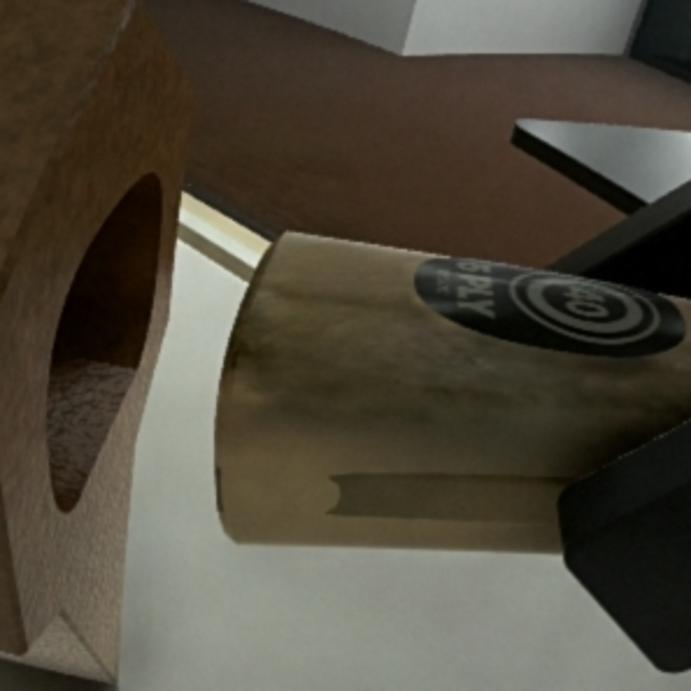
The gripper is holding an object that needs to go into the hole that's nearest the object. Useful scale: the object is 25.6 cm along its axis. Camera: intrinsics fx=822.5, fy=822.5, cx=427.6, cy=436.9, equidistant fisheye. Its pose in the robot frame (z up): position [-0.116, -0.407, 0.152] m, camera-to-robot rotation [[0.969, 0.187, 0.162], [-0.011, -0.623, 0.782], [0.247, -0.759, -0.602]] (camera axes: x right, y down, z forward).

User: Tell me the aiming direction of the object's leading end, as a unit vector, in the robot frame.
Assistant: [-0.99, 0.06, -0.13]
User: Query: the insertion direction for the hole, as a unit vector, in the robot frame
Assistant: [-1.00, 0.00, 0.00]
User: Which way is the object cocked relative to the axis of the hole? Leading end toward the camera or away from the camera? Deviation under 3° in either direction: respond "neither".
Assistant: Away
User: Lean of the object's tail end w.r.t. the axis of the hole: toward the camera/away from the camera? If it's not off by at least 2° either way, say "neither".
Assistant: Toward
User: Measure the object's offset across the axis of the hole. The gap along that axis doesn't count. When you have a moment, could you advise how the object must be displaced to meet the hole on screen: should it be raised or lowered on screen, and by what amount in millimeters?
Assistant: Raised, 2 mm
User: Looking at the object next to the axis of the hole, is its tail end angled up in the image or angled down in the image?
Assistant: Up
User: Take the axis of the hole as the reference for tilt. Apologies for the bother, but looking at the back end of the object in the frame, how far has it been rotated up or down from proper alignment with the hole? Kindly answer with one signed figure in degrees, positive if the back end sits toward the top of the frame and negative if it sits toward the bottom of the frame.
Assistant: +4°
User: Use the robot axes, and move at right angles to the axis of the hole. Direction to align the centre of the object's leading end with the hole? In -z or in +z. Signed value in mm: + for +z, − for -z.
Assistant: +4
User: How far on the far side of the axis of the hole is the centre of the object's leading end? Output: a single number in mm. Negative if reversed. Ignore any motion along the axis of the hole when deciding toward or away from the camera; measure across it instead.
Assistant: +5
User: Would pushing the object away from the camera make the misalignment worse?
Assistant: Yes
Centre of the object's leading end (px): (247, 372)
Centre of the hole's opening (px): (111, 325)
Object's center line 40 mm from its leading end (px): (639, 422)
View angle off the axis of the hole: 76°
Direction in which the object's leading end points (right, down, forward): [-0.99, -0.12, -0.04]
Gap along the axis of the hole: 14 mm
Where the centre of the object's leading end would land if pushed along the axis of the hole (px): (119, 348)
